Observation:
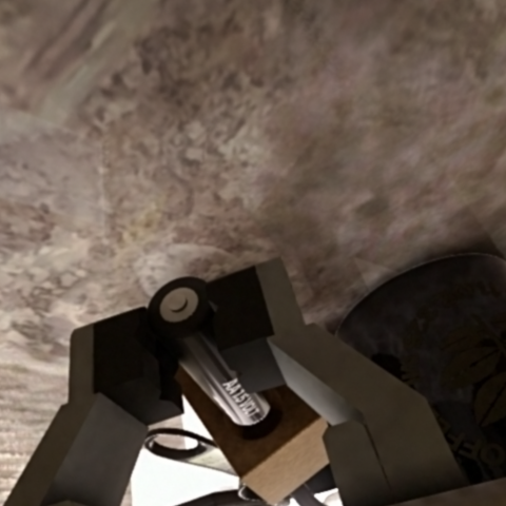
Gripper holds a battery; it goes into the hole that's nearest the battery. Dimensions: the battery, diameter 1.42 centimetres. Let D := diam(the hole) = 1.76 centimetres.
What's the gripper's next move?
Move the battery 2 mm toward the bottom of the picture. Then guide it straight in.

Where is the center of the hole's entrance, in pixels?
[252, 410]

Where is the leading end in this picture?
[247, 402]

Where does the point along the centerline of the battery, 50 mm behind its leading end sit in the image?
[177, 303]

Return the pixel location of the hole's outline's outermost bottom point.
[253, 439]

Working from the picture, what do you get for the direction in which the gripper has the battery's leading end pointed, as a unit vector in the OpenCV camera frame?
[0.30, 0.46, 0.84]

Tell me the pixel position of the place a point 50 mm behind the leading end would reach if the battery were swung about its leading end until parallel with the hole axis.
[180, 302]

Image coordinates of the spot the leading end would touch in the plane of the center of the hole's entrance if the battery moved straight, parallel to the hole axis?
[250, 405]
